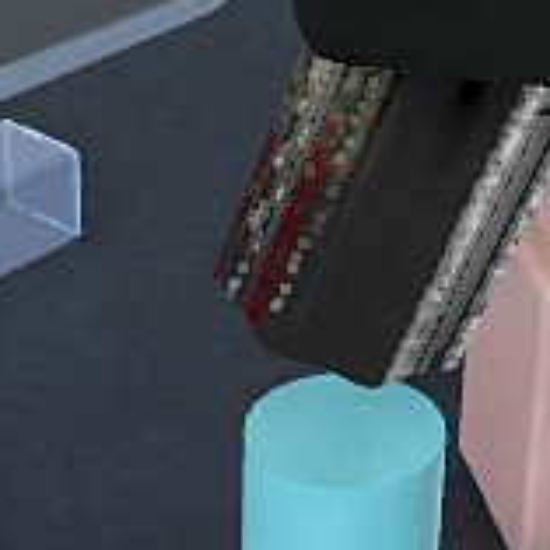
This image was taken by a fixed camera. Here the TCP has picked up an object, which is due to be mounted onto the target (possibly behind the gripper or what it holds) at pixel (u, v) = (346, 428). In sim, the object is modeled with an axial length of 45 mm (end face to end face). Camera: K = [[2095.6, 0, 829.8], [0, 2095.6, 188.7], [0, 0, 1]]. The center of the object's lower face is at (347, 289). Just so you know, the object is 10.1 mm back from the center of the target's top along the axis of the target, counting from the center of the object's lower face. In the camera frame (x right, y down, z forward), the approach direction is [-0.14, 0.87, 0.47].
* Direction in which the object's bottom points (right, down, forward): [-0.44, 0.73, 0.53]
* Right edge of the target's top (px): (446, 429)
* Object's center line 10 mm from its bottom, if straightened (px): (353, 136)
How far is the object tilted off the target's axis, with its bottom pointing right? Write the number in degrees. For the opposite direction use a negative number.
-16
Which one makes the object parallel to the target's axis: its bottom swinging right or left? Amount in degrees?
Right, 16 degrees
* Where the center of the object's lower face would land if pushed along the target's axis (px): (342, 431)
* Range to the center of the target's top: 13.0 cm
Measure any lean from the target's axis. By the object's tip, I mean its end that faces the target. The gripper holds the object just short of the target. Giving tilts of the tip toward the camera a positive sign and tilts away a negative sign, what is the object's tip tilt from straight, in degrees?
-10°
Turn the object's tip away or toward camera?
toward
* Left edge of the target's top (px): (242, 427)
